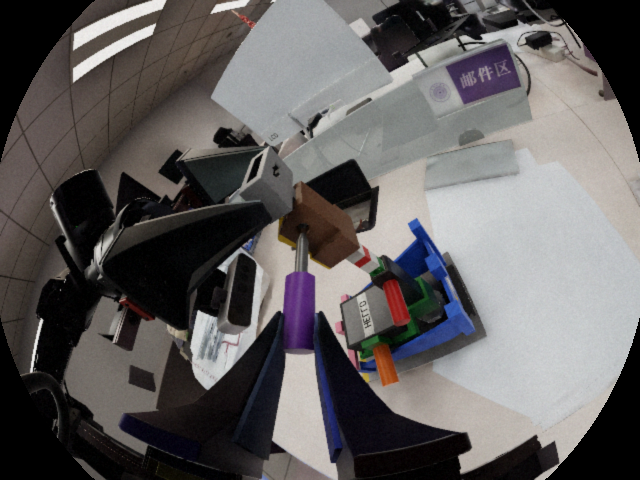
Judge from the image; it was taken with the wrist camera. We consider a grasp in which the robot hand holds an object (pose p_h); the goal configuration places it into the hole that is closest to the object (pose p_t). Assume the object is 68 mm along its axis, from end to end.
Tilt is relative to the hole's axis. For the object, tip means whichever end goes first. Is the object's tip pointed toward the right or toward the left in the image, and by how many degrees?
Toward the right, 5°
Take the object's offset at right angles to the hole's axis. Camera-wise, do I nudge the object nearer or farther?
nearer
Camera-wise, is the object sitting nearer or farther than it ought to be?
farther
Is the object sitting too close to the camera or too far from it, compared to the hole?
Too far
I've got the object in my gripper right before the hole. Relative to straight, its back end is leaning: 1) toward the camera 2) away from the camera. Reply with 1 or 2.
2
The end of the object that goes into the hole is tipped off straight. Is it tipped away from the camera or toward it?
toward
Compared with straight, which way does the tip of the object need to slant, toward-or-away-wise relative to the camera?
Away from the camera
